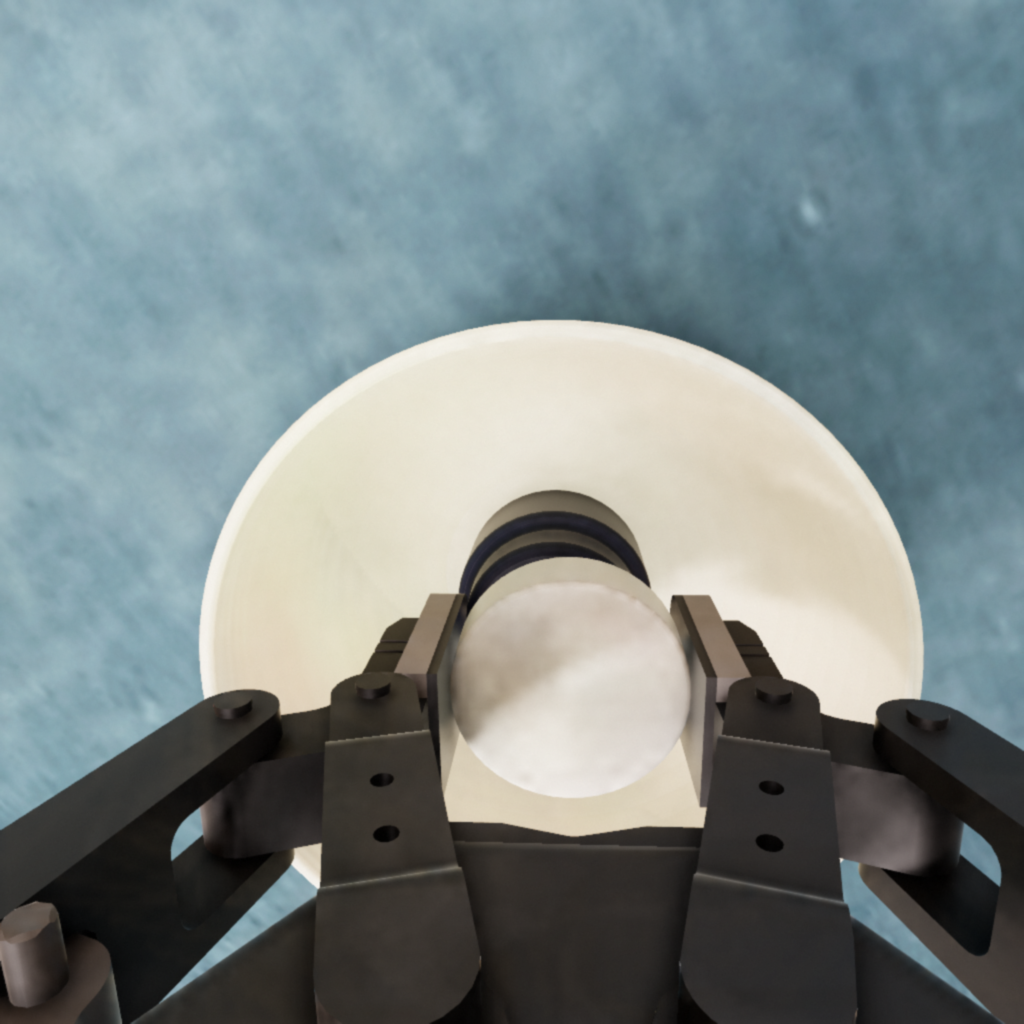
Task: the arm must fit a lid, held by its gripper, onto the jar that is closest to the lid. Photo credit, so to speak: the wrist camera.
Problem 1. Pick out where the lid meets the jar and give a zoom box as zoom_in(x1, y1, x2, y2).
zoom_in(410, 440, 770, 800)
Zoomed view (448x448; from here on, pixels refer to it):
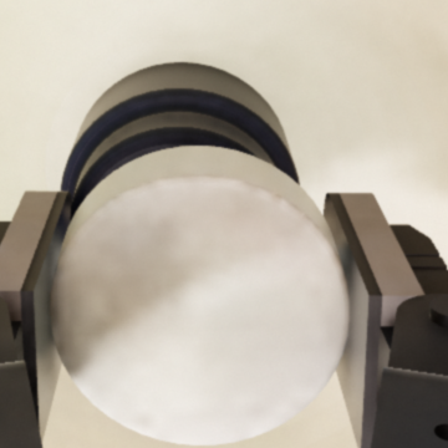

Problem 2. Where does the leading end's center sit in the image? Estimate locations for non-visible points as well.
(197, 275)

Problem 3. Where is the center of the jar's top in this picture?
(178, 237)

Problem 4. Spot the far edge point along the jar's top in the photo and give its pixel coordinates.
(178, 337)

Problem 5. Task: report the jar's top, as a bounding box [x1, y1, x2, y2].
[68, 133, 289, 335]

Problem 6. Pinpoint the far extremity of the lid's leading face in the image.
(196, 397)

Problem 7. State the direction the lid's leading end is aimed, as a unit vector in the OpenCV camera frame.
[0.06, -0.27, 0.96]

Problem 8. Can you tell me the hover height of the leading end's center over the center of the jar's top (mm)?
9.8 mm

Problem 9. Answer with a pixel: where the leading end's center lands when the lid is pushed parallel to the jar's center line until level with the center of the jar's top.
(197, 246)

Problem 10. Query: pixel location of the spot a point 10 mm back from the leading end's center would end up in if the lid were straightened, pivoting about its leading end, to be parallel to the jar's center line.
(198, 308)

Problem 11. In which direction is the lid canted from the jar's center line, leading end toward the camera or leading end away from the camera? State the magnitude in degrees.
0 degrees

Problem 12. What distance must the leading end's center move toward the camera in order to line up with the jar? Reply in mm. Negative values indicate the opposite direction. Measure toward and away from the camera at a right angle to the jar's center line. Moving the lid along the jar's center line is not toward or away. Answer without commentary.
1.4

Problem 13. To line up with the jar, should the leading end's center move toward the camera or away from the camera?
toward
